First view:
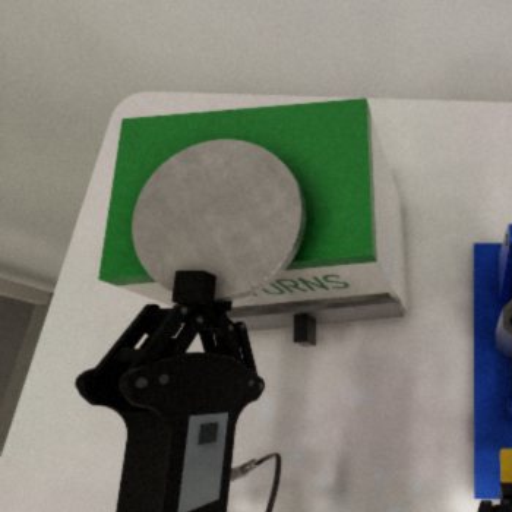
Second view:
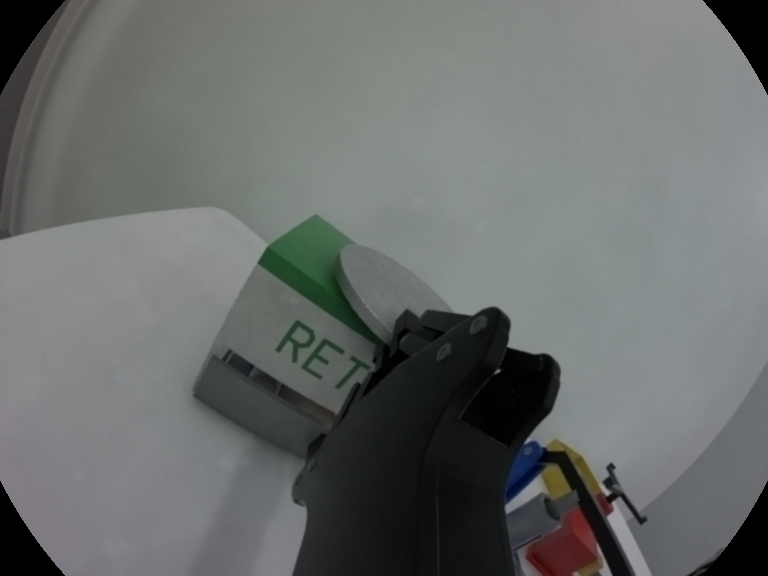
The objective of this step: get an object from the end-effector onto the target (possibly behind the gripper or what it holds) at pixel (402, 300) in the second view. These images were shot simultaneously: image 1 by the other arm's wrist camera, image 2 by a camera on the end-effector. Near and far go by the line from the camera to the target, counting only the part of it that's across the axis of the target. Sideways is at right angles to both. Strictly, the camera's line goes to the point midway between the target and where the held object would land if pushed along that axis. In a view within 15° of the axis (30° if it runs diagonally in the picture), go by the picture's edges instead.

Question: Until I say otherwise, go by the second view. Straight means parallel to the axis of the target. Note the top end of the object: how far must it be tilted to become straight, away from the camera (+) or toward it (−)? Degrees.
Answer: 4°
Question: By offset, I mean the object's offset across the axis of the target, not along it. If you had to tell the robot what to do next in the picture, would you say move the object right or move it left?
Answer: I'd say move it left.
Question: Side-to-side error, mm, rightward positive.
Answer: 8.2 mm
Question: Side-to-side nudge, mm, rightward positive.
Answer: -8.2 mm
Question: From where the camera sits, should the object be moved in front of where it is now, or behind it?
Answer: behind
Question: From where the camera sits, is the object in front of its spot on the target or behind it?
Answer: in front
